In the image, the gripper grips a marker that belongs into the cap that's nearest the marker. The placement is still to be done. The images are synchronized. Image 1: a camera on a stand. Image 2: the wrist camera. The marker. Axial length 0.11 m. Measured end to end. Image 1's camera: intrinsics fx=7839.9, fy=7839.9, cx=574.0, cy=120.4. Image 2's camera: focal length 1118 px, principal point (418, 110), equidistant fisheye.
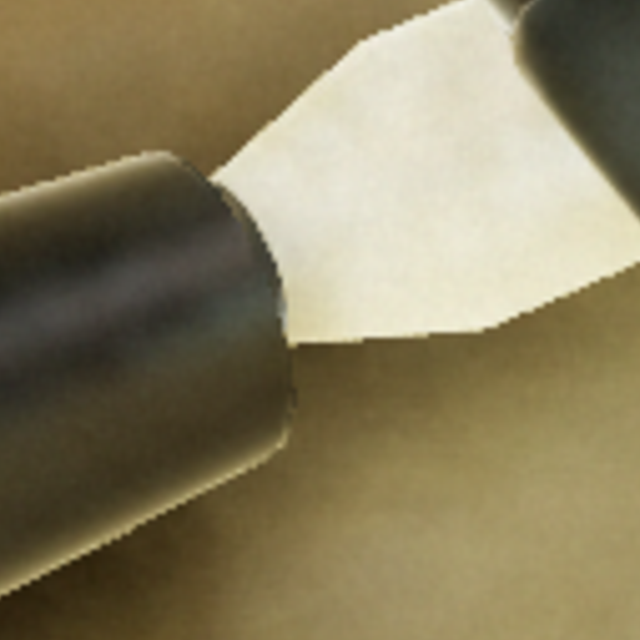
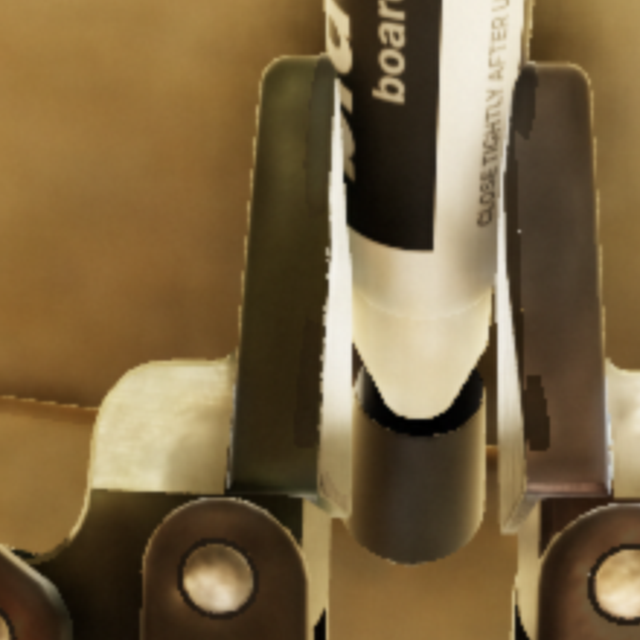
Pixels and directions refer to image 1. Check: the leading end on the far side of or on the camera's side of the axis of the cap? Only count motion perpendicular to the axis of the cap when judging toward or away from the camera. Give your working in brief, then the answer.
Image 1: leading end at (241, 263), cap at (208, 305)
Image 2: leading end at (418, 391), cap at (419, 389)
Let g be the gap along the axis, d the offset away from image 1's camera, and s the offset downward in image 1
s ≈ -1.2 mm
In image 1 it looks 2.1 mm out along the axis: 0.94 g - 0.35 d = 2.1
In image 2 it looks -0.3 mm out along the axis: 0.67 g + 0.6 d + 0.44 s = -0.3
Solving: g = 1.7 mm, d = -1.5 mm
Answer: camera's side
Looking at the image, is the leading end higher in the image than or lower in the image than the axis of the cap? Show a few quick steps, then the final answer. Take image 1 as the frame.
Leading end at (241, 263), cap at (208, 305)
Gap along the axis ≈ 1.7 mm
Pushed straight in, it lands at (209, 276)
Its miss has a component of 25.9 px up in the image
Scale that way ≈ 21.99 px/mm
Offset = 25.9 / 21.99 = 1.2 mm
Answer: higher
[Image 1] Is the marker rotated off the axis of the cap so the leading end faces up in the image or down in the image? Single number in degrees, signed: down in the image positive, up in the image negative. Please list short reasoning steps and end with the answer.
Leading end at (241, 263)
10 mm back along its center line: (427, 183)
If it were straight, that would be at (430, 188)
The difference has a component of 5.1 px up in the image
At about 21.74 px/mm, that's 5.1 / 21.74 = 0.2 mm
Its back end leans asin(0.2 / 10) = 1° that way, so its leading end points down in the image
Answer: 1
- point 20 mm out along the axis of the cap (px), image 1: (581, 154)
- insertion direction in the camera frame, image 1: [-0.85, 0.34, -0.40]
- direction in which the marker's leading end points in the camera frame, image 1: [-0.84, 0.36, -0.41]
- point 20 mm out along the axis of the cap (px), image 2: (428, 258)
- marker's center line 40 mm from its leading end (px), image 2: (426, 91)
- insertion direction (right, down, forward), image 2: [-0.04, 0.83, 0.56]
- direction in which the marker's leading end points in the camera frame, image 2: [-0.02, 0.83, 0.56]
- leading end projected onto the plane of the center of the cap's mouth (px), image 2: (417, 401)
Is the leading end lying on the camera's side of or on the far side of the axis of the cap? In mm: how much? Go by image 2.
camera's side, 1.9 mm
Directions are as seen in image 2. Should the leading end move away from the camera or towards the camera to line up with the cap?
away
